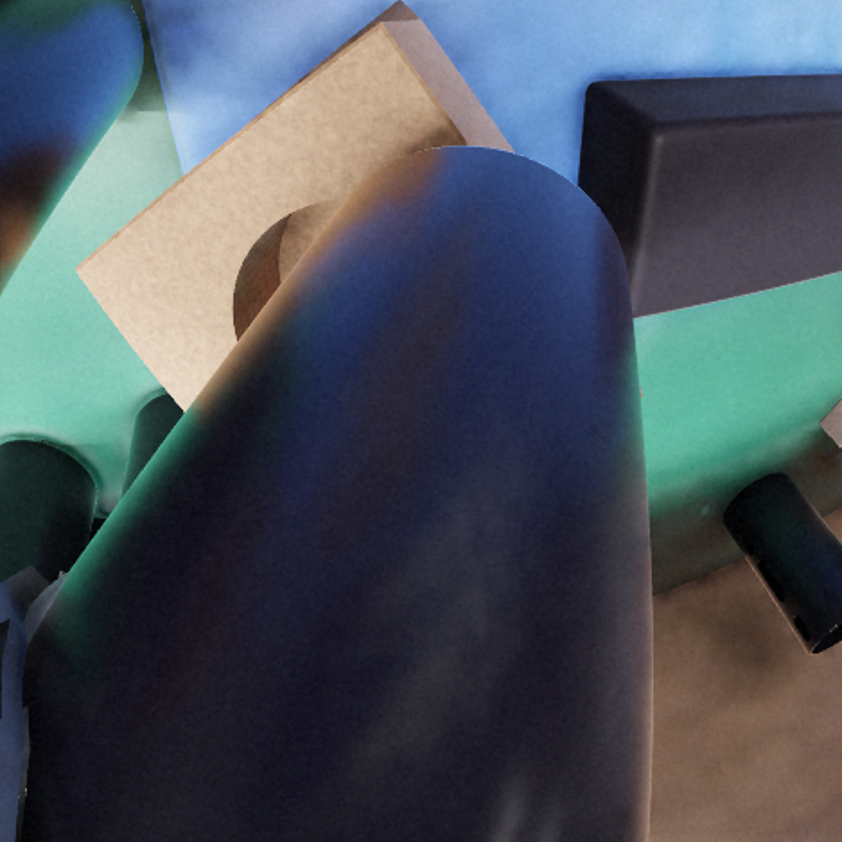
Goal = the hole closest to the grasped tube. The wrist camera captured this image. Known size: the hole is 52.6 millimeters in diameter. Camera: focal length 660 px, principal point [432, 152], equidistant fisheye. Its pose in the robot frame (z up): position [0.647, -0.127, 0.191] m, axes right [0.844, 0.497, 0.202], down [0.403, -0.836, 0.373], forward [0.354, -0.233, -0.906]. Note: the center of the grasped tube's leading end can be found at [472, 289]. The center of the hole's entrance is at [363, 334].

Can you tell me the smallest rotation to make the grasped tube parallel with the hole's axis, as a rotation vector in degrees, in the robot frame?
[-9, 0, -4]

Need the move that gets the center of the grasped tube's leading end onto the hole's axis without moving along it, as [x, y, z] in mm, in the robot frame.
[-10.5, -21.2, -4.1]

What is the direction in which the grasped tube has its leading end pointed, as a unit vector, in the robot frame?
[0.35, 0.17, -0.92]

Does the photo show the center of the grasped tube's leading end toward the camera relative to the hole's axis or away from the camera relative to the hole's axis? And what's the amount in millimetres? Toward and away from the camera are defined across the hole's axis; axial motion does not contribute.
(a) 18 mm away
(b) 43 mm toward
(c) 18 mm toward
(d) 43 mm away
c

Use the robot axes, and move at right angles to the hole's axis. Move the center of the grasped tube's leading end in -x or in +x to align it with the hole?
-x

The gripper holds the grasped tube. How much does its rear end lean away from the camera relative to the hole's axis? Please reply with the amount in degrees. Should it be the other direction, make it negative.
10

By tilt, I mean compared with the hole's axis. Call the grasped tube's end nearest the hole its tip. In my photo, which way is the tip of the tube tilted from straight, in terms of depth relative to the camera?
Toward the camera

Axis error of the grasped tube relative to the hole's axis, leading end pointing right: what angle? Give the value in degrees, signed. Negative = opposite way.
2

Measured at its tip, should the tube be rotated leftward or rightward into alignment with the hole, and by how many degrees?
Leftward, 2°
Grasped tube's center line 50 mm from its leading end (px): [402, 527]
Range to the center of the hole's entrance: 12.5 cm
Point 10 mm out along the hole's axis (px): [351, 359]
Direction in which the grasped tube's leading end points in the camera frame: [0.20, -0.35, 0.92]
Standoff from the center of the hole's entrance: 6 mm
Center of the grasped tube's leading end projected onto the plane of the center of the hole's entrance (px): [474, 276]
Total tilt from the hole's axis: 10°
